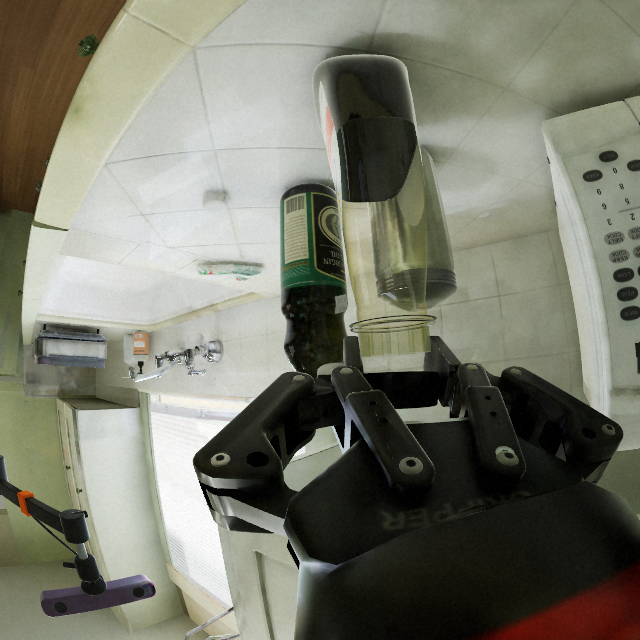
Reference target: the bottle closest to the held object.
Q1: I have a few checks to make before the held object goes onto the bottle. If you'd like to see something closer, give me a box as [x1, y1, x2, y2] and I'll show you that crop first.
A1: [310, 290, 450, 430]
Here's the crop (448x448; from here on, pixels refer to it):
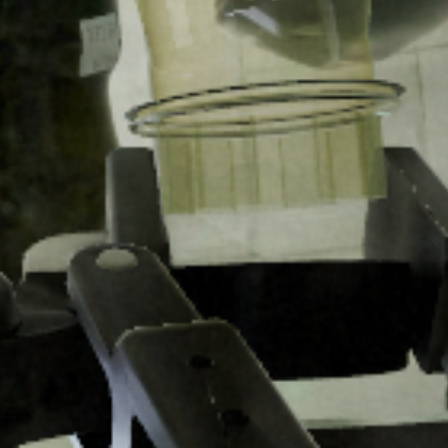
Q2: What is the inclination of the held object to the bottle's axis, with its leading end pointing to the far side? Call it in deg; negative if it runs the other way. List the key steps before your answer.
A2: If it were straight, the held object would be seen about 91° from end-on
It's seen about 87° from end-on
Its rear end leans 91 - 87 = 4° to the near side, so its leading end points to the far side
Answer: 4
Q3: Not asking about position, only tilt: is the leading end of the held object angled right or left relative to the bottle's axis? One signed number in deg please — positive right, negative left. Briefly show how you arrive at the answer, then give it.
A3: Leading end at (277, 267)
10 mm back along its center line: (278, 333)
If it were straight, that would be at (281, 333)
The difference has a component of 3.4 px left
At about 6.59 px/mm, that's 3.4 / 6.59 = 0.5 mm
Its rear end leans asin(0.5 / 10) = 3° that way, so its leading end points right
Answer: 3
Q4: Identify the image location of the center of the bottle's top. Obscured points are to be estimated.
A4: (273, 207)
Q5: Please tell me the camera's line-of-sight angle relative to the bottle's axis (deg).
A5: 88 degrees
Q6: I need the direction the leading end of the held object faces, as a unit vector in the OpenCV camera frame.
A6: [0.01, -0.98, 0.22]
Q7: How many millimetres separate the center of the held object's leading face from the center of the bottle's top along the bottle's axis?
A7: 9.2 mm
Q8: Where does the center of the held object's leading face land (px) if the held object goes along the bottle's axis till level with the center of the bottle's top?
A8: (273, 207)
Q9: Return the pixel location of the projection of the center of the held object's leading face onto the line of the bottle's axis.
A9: (277, 267)
